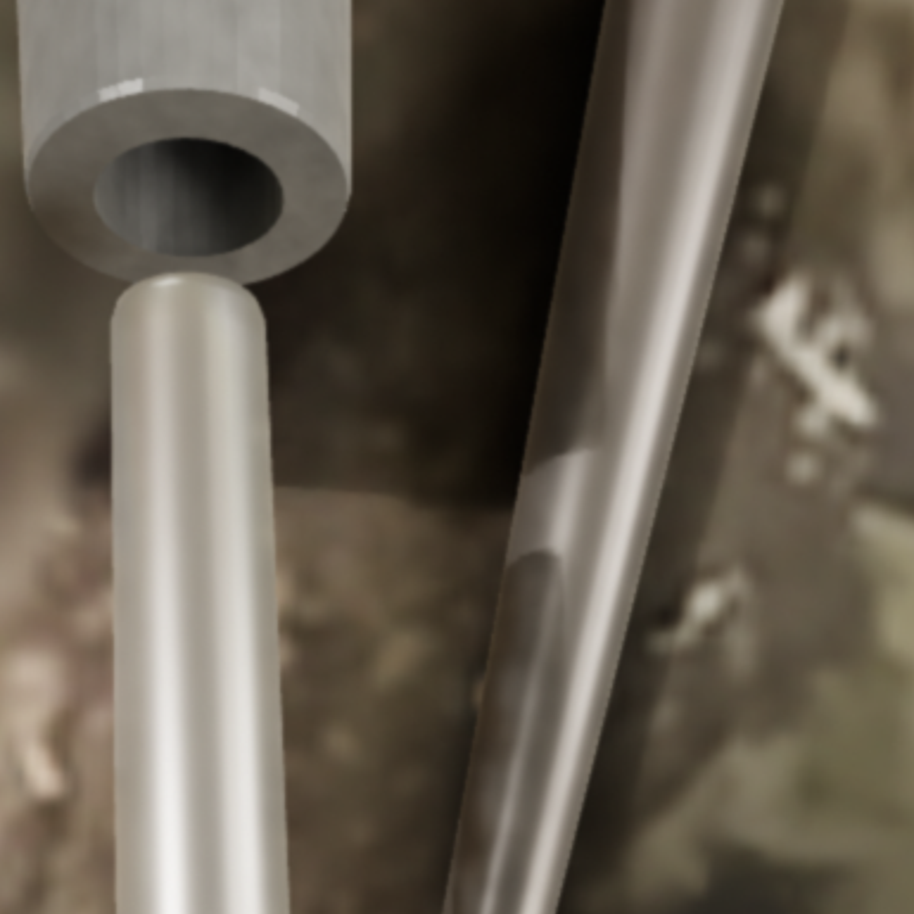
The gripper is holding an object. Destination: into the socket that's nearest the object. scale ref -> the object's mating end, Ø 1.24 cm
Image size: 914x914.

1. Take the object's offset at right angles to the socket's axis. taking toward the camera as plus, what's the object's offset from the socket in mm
+3.9 mm
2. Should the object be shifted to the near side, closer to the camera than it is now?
No
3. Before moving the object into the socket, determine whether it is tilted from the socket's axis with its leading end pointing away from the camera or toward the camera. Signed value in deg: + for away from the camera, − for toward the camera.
1
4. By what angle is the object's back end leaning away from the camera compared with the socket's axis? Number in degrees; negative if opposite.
-1
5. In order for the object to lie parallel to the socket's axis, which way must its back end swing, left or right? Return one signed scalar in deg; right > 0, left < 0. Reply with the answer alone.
0
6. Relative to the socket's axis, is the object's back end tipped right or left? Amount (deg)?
0°
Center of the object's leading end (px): [187, 309]
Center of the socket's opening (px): [189, 201]
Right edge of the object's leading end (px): [265, 310]
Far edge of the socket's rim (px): [190, 257]
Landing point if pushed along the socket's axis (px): [184, 165]
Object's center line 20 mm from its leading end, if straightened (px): [194, 624]
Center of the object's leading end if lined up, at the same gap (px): [192, 339]
